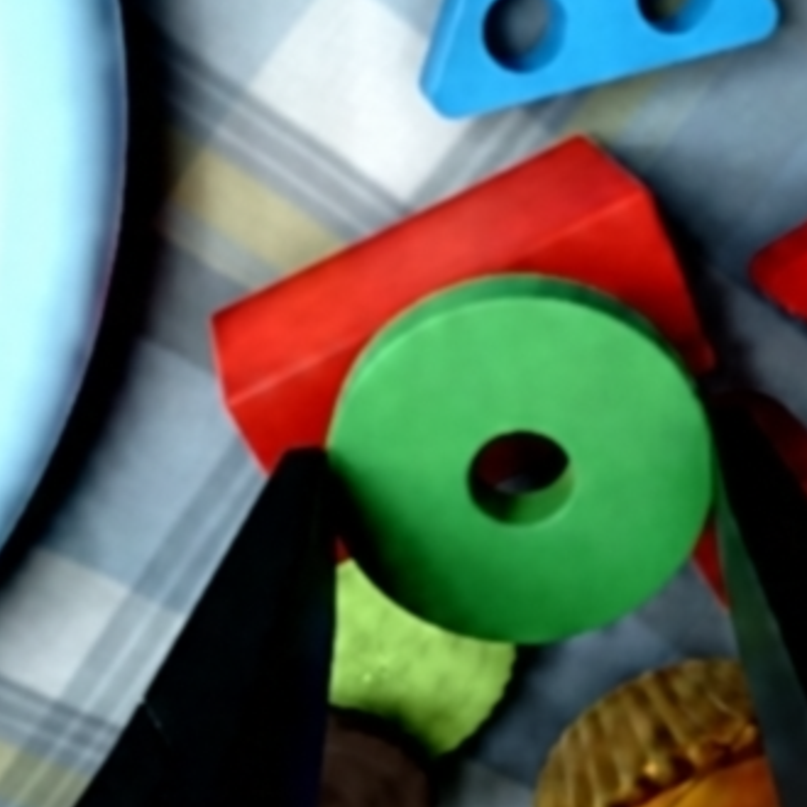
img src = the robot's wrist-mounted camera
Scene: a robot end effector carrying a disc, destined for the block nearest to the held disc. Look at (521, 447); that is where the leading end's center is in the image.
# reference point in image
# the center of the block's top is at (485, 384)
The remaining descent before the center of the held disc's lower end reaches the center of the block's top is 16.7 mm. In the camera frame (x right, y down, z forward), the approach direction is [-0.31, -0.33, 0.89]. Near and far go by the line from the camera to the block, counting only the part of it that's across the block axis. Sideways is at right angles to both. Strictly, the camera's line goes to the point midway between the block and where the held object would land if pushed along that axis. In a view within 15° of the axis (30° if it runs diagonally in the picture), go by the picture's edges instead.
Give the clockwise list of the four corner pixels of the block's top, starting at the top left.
(218, 402), (649, 185), (722, 369), (324, 579)

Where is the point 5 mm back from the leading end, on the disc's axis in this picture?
(521, 467)

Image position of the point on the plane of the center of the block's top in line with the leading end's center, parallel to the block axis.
(486, 386)

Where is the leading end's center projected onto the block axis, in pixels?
(519, 445)

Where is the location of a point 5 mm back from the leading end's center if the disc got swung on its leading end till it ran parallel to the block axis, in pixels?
(532, 467)

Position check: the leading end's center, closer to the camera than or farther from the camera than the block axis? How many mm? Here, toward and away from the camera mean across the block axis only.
farther, 0.4 mm

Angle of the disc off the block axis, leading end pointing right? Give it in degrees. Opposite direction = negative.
13

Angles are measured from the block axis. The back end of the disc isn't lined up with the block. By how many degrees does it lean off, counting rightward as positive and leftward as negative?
-13°

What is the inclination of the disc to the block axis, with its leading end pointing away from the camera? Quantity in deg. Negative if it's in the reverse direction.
8

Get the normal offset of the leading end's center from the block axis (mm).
0.4 mm
